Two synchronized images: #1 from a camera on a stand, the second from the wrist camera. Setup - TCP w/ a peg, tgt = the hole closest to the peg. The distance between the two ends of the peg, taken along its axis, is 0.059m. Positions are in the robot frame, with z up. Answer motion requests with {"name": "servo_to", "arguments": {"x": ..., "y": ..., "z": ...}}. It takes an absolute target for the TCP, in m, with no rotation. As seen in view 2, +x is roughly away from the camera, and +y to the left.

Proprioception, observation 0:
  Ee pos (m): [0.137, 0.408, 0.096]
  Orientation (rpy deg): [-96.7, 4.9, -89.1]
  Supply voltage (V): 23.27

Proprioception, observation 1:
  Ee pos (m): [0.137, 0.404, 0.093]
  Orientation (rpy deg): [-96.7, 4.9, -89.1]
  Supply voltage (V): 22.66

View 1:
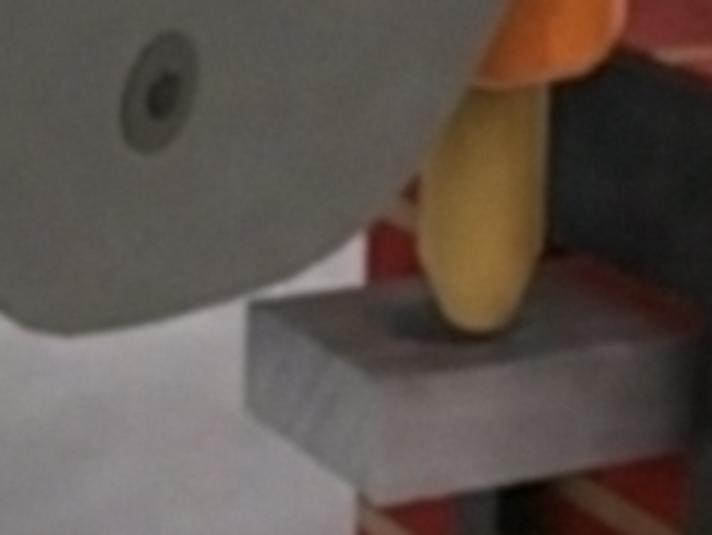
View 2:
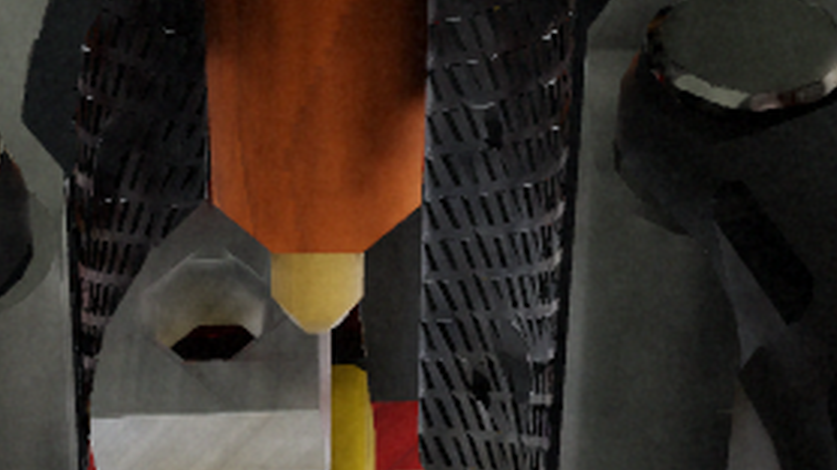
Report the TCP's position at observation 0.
[0.137, 0.408, 0.096]
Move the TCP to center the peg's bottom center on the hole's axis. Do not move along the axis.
{"name": "servo_to", "arguments": {"x": 0.140, "y": 0.412, "z": 0.093}}
